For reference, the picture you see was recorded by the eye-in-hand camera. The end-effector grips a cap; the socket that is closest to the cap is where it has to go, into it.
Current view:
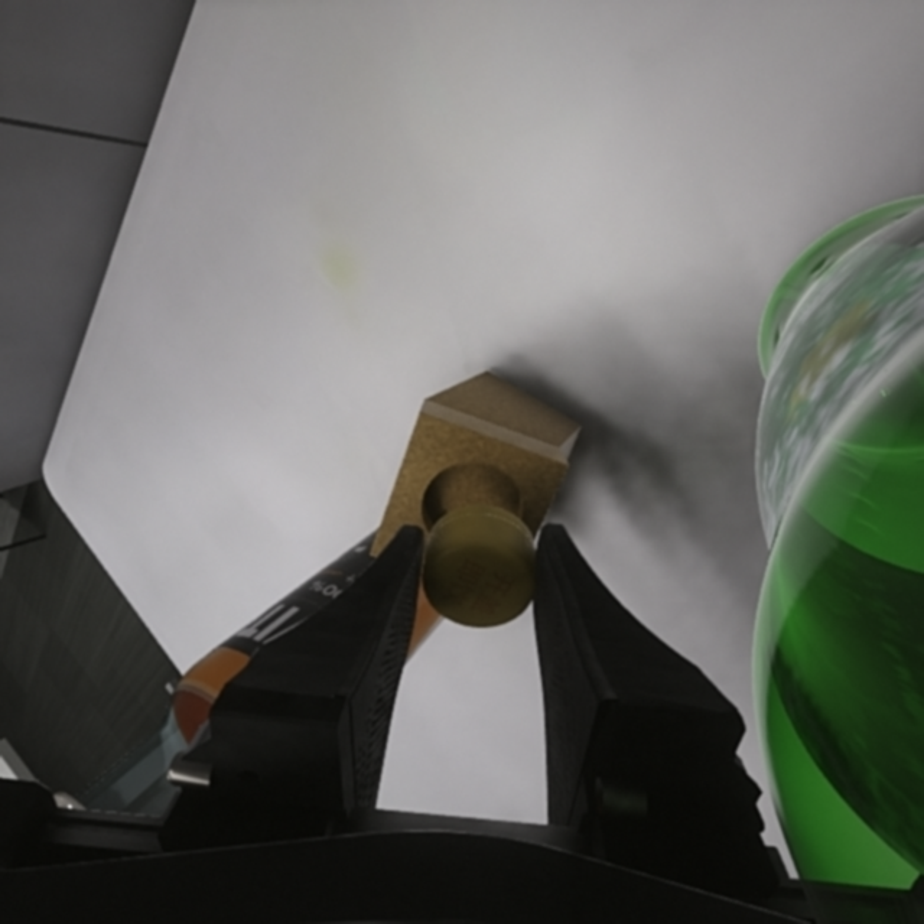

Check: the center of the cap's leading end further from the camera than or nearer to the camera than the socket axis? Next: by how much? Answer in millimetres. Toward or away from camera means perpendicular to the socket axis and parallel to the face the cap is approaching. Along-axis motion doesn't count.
0.2 mm further
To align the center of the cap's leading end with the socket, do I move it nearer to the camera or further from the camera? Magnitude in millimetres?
0.2 mm nearer
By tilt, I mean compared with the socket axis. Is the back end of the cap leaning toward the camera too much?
No
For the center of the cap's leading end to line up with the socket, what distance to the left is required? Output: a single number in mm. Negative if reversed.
2.2
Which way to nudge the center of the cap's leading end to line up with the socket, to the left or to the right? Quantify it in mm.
2.2 mm left
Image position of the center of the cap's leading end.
[480, 549]
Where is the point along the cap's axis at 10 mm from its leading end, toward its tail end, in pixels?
[479, 572]
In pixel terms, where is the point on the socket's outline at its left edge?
[421, 511]
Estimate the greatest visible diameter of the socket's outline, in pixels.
101
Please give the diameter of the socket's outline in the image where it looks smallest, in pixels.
92
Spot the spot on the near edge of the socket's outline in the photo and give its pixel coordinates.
[470, 461]
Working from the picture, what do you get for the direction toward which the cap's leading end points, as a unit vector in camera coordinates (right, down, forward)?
[0.07, -0.47, 0.88]
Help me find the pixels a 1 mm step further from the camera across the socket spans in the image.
2.7
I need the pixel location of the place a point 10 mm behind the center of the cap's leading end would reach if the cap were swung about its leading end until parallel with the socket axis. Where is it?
[481, 567]
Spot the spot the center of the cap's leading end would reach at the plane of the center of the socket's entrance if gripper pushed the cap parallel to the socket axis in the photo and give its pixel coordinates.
[478, 510]
